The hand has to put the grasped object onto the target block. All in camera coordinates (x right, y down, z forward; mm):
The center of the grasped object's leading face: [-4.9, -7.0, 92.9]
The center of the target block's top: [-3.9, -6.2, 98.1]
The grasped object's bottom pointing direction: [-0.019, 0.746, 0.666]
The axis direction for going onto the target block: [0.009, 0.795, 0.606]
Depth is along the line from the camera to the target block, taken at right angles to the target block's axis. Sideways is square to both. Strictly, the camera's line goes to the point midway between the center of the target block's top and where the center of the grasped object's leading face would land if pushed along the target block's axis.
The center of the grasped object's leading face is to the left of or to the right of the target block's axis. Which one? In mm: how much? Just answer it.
1.2 mm left
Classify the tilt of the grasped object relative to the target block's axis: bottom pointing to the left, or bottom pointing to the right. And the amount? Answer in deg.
1 deg left
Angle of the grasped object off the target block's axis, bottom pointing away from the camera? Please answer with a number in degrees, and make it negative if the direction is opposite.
+5
